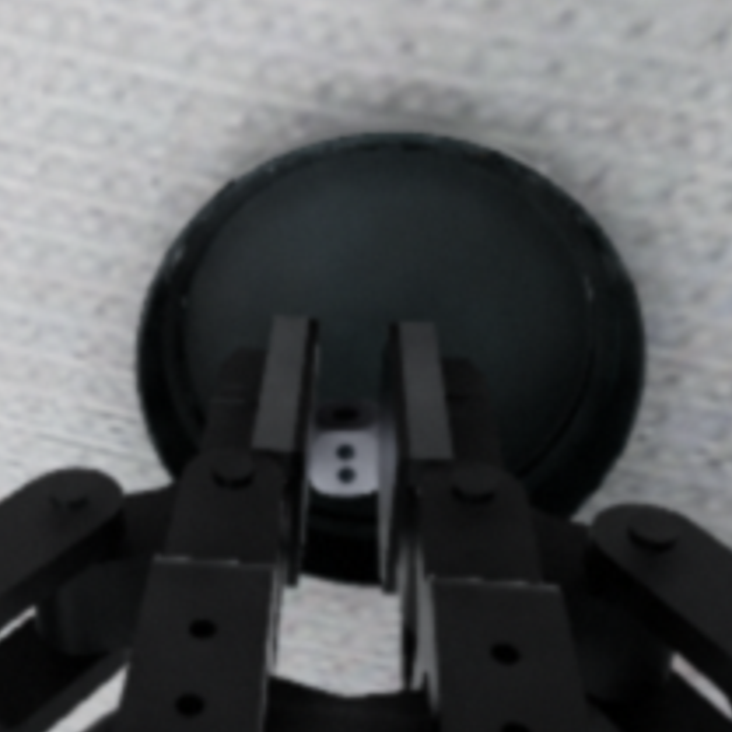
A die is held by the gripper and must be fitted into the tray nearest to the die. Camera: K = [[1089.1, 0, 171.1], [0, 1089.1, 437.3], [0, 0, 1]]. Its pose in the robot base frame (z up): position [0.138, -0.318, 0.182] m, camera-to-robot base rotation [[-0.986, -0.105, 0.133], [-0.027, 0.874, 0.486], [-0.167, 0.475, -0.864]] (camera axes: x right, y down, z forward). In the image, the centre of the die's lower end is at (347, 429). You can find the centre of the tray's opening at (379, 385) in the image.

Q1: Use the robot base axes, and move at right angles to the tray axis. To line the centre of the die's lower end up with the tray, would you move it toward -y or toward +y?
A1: -y
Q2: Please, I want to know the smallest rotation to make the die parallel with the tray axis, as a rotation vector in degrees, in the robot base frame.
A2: [0, 1, 0]
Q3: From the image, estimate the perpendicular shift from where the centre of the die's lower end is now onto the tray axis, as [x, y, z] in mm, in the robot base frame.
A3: [-4.4, -6.6, 0.0]
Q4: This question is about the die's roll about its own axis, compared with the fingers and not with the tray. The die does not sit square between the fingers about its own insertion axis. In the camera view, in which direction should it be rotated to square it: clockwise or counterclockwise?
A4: Clockwise
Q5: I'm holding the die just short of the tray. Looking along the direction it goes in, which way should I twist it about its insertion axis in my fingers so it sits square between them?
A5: Clockwise
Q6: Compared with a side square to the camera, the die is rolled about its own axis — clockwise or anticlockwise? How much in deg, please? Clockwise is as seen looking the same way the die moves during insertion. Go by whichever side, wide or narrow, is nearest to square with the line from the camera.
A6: anticlockwise, 4°
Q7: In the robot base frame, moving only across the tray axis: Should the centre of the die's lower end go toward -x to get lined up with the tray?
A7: yes
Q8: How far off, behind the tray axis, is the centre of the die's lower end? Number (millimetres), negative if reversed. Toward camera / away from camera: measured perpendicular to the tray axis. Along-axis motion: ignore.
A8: +6.3
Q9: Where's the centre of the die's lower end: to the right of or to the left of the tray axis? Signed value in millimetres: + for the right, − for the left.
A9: -4.9
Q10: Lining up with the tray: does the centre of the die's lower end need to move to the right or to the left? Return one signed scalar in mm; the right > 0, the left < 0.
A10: +4.9
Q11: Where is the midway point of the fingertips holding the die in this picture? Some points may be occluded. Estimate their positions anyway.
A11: (348, 398)
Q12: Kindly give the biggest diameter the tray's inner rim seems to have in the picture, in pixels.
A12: 495 px
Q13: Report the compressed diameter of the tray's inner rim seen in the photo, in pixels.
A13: 441 px
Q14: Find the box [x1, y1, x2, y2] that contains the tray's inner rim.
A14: [143, 142, 636, 583]
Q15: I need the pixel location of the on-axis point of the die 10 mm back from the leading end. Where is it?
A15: (346, 459)
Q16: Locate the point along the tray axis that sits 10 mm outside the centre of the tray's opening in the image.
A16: (379, 413)
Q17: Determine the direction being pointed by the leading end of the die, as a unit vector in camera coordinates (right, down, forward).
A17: [0.15, -0.48, 0.86]
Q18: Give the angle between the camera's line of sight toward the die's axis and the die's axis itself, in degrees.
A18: 28°
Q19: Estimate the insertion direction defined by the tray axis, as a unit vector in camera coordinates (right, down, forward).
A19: [0.17, -0.48, 0.86]
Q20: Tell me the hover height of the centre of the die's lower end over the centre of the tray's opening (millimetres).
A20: 3.6 mm
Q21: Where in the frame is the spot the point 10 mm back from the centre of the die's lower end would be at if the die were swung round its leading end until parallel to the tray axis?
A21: (345, 459)
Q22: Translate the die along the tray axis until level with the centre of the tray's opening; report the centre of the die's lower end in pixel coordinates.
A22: (347, 418)
